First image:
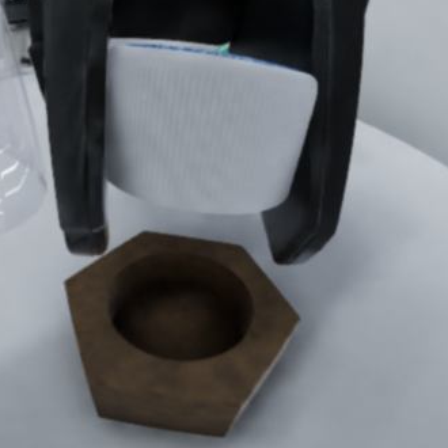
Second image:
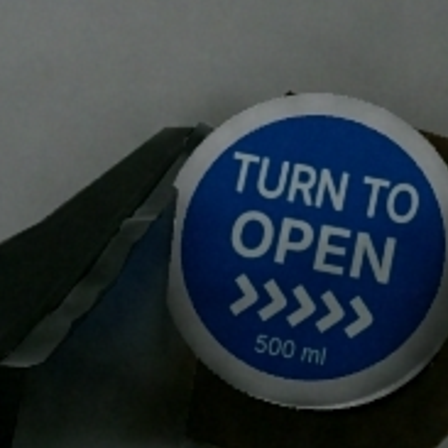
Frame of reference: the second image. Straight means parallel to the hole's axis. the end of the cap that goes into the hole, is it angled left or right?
right

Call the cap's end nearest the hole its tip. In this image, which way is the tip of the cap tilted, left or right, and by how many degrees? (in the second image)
Right, 1.8 degrees
